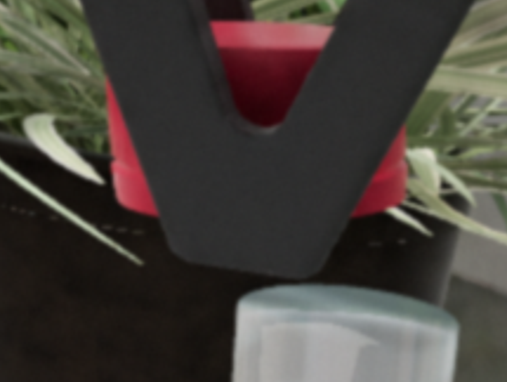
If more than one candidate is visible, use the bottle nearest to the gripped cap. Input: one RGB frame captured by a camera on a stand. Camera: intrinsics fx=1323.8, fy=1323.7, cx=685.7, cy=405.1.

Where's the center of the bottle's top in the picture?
(350, 314)
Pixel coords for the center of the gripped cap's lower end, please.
(265, 193)
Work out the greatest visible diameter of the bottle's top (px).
222
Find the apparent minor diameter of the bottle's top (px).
58
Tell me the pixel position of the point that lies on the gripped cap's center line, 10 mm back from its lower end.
(260, 105)
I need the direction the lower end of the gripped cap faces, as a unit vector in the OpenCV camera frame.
[-0.05, 0.94, 0.34]
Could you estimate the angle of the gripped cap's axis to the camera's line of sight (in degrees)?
79
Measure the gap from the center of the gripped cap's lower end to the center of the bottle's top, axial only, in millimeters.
11.8
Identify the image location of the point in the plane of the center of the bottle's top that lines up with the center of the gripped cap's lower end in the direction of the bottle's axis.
(258, 292)
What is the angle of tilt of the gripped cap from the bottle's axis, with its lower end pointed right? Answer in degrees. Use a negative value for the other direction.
7
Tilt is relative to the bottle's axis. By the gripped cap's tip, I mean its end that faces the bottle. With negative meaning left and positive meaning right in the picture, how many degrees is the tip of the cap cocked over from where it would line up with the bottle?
7°
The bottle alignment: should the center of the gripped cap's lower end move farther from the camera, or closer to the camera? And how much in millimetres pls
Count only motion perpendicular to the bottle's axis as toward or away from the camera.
5.5 mm closer
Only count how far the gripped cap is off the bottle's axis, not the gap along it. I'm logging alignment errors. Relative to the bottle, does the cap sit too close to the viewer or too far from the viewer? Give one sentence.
It sits too far from the viewer.
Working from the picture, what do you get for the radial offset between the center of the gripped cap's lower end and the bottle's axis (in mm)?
11.9
